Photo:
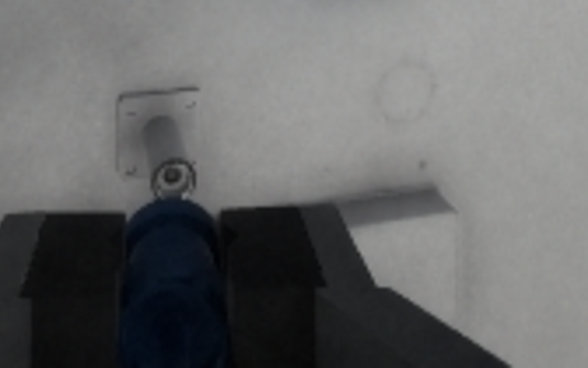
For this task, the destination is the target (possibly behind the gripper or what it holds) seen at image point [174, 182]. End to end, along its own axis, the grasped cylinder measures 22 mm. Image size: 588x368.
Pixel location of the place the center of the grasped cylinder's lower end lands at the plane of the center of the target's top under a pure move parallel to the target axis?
(142, 137)
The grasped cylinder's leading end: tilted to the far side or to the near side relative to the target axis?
far side
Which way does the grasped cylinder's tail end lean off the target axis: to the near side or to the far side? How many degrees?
near side, 8°
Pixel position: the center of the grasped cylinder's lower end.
(170, 249)
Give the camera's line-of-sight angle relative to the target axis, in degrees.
35°
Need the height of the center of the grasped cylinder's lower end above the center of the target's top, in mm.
27.2 mm
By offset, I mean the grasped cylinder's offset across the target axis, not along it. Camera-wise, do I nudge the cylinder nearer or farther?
farther
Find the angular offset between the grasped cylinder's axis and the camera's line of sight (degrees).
33°
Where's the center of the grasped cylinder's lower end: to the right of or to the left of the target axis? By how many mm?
left, 3.3 mm
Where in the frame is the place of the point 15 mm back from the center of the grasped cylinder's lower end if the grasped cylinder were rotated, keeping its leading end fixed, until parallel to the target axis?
(195, 349)
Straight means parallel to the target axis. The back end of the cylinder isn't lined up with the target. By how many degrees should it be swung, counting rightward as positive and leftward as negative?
+8°
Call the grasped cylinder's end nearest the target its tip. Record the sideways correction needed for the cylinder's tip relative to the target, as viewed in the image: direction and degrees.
Left, 8°
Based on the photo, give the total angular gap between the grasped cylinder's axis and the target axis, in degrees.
11°
